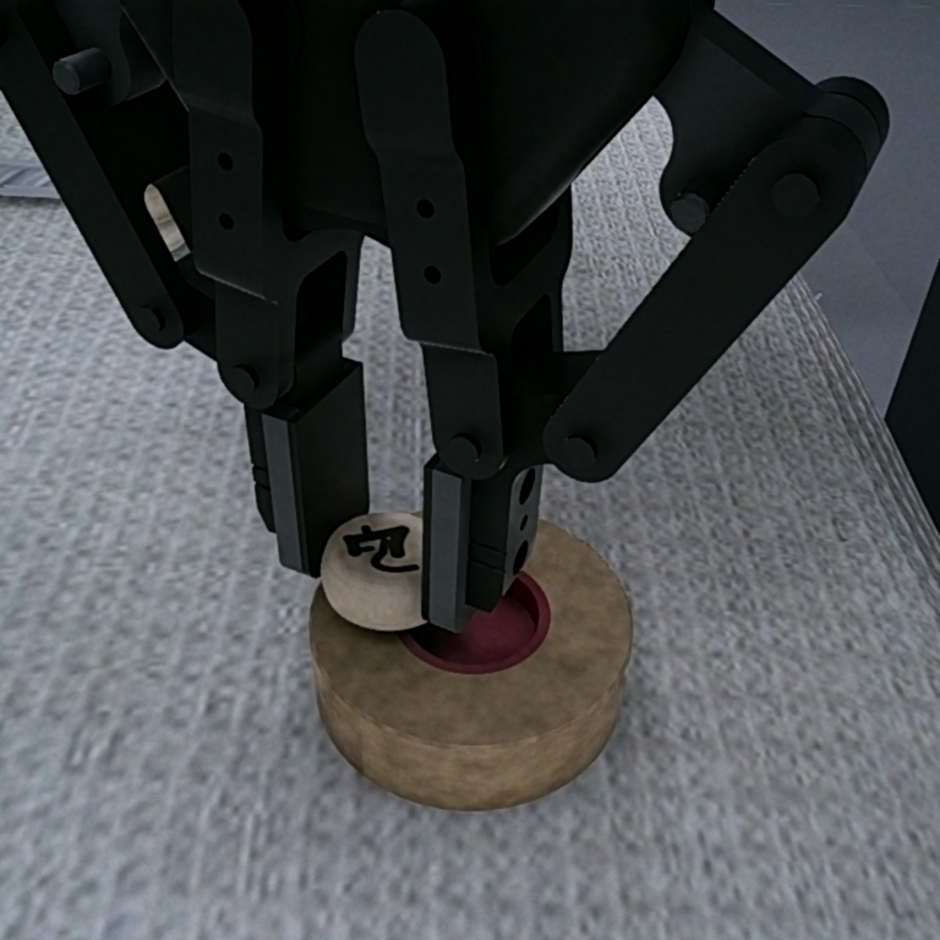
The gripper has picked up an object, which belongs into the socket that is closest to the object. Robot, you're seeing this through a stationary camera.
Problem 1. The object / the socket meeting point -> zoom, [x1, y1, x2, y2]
[200, 290, 720, 810]
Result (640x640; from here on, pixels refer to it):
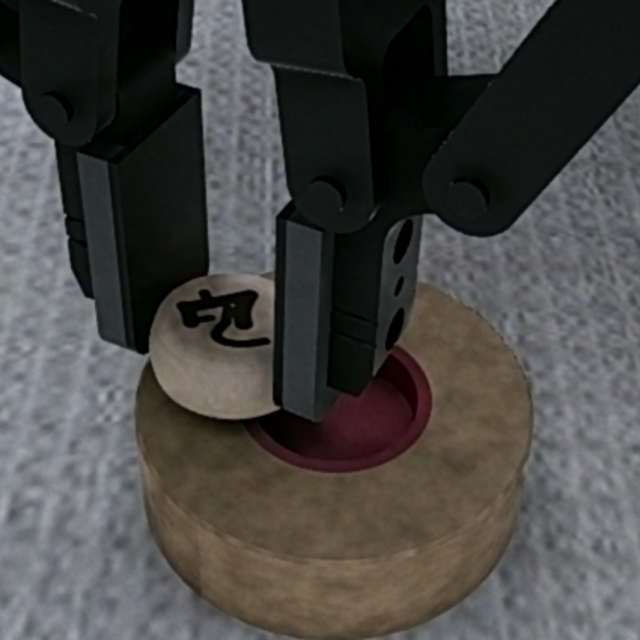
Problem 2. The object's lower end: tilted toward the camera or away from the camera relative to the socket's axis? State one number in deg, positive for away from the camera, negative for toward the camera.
-7.0
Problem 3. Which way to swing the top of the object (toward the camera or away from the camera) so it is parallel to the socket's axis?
toward
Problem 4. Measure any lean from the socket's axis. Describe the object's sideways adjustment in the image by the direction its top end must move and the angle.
Left, 3.5°
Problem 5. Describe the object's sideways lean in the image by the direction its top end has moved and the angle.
Right, 3.5°
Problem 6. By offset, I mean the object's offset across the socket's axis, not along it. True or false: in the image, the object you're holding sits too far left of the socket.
True
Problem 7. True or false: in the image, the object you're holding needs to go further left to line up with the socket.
False
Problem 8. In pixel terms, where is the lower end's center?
(231, 372)
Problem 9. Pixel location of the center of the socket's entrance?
(334, 395)
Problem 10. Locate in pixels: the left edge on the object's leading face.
(154, 368)
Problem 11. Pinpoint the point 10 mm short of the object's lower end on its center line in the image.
(234, 321)
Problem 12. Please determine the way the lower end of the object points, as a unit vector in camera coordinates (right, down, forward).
[-0.08, 0.83, 0.54]
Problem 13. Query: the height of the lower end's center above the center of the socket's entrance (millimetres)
4 mm
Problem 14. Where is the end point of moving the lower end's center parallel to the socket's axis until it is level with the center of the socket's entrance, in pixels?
(232, 391)
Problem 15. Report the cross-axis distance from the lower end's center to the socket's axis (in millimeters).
16 mm
